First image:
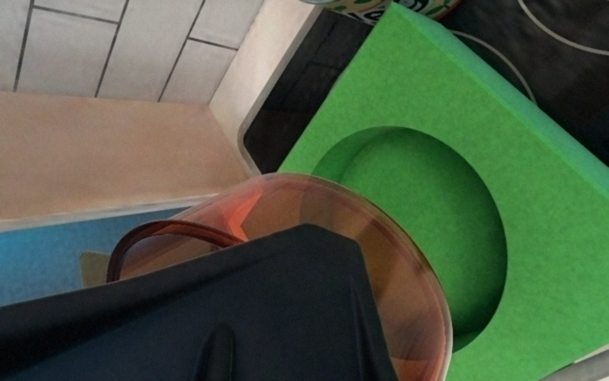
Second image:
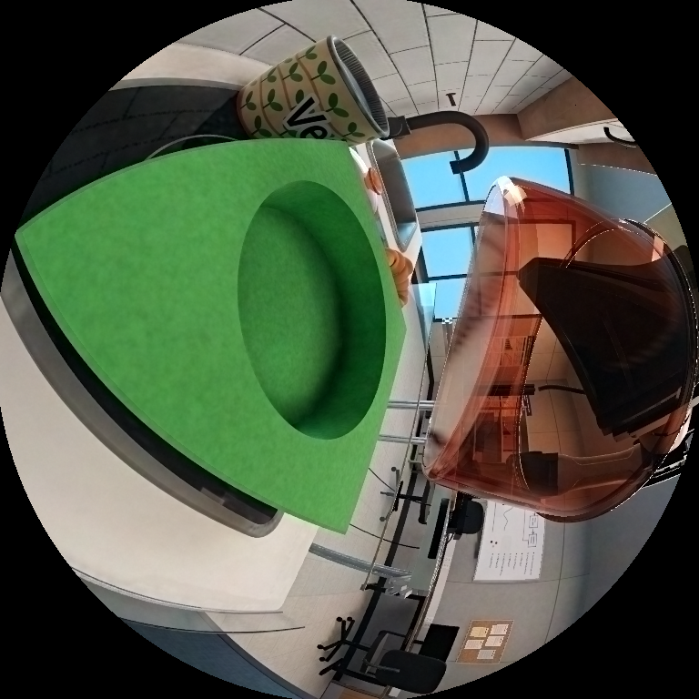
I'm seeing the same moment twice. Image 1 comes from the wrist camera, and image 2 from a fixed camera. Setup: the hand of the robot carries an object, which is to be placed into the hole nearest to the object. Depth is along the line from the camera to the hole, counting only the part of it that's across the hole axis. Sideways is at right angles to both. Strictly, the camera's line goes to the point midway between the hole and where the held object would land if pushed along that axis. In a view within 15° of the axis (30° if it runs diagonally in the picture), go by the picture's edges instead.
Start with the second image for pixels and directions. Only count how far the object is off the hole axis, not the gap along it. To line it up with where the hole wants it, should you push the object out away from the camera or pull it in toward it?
Push out
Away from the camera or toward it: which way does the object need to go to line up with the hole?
away
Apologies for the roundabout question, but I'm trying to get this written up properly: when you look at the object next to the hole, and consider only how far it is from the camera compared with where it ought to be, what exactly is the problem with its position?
It's too close to the camera
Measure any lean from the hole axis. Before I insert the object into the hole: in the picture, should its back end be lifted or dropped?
Lifted
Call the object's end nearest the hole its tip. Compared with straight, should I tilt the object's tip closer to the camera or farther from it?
Farther from the camera.
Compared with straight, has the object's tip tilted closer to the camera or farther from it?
Closer to the camera.
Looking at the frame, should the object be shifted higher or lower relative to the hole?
Higher
